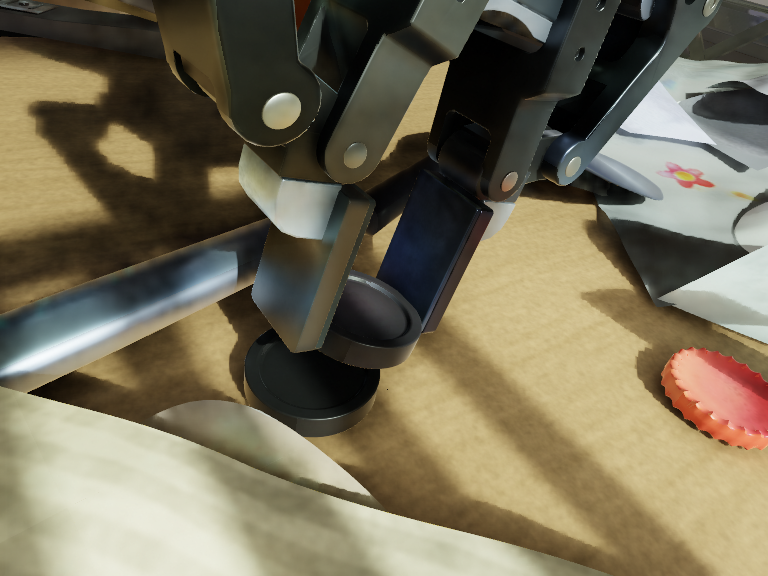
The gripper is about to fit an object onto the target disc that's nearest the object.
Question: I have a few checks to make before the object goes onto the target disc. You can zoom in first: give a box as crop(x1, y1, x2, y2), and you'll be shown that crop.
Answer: crop(230, 190, 560, 520)
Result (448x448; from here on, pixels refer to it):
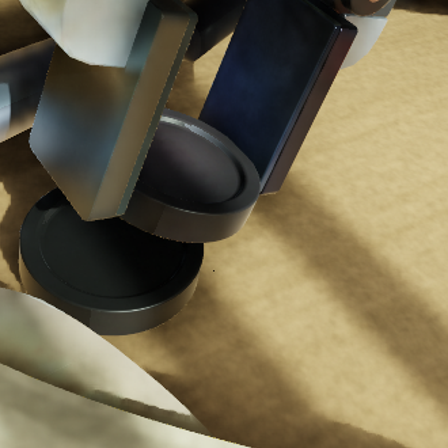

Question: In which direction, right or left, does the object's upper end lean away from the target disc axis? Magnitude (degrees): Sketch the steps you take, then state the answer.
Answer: Lower end at x=165, y=183
10 mm back along its center line: x=184, y=138
If it were straight, that would be at x=173, y=140
The difference has a component of 11.4 px right
At about 5.77 px/mm, that's 11.4 / 5.77 = 2.0 mm
Its upper end leans asin(2.0 / 10) = 12° that way, so its lower end points left
=> Right, 12 deg

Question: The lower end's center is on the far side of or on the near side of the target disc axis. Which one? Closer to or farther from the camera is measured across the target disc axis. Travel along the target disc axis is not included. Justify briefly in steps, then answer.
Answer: Lower end at x=165, y=183, target disc at x=114, y=236
Gap along the axis ≈ 5.8 mm
Pushed straight on, it lands at x=161, y=206
Its miss has a component of 37.3 px to the far side
Scale that way ≈ 3.98 px/mm
Offset = 37.3 / 3.98 = 9.4 mm
=> Far side

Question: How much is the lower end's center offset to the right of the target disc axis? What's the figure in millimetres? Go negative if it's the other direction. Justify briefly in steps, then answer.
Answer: Lower end at x=165, y=183, target disc at x=114, y=236
Gap along the axis ≈ 5.8 mm
Pushed straight on, it lands at x=161, y=206
Its miss has a component of 41.8 px right
Scale that way ≈ 5.58 px/mm
Offset = 41.8 / 5.58 = 7.5 mm
=> 7.5

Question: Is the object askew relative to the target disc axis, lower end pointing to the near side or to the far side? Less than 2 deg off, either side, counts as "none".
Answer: Near side

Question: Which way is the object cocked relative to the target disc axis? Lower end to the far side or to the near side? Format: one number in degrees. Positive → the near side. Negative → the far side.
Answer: 8
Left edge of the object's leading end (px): x=80, y=155
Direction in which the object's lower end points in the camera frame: [-0.37, 0.81, 0.46]
